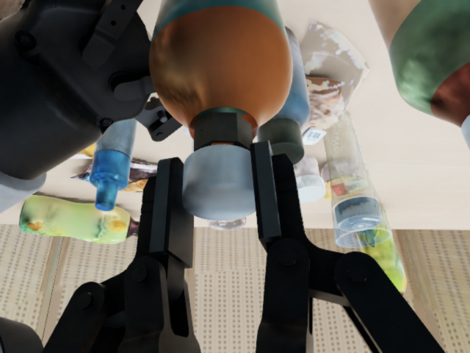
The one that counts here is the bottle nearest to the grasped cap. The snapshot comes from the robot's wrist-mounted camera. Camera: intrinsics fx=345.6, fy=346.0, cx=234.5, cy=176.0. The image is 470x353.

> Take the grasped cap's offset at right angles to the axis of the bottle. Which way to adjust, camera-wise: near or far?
Near.
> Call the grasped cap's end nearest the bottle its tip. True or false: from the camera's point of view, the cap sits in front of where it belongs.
False
